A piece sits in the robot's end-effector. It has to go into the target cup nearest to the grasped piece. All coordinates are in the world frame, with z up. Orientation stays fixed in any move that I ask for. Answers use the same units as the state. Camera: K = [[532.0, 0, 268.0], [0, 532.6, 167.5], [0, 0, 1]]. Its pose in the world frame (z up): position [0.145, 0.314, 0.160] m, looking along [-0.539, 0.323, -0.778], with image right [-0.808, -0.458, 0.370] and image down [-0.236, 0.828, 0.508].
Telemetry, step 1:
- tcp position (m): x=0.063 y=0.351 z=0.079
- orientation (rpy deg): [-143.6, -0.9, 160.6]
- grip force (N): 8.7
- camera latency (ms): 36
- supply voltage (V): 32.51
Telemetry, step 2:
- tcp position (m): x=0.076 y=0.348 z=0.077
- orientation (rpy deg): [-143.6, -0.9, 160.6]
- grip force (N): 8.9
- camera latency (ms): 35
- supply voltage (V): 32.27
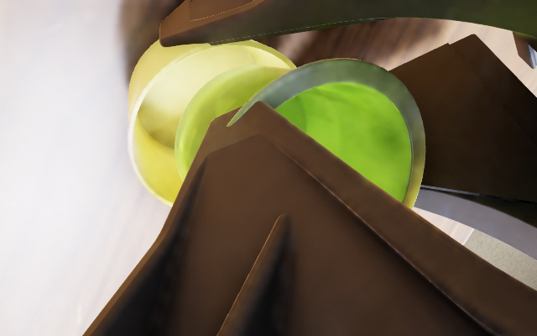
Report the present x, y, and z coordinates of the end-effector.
x=0.076 y=0.348 z=0.077
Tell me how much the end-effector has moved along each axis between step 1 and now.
x=0.013 y=-0.003 z=-0.002
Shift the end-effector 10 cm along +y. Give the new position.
x=0.076 y=0.448 z=0.077
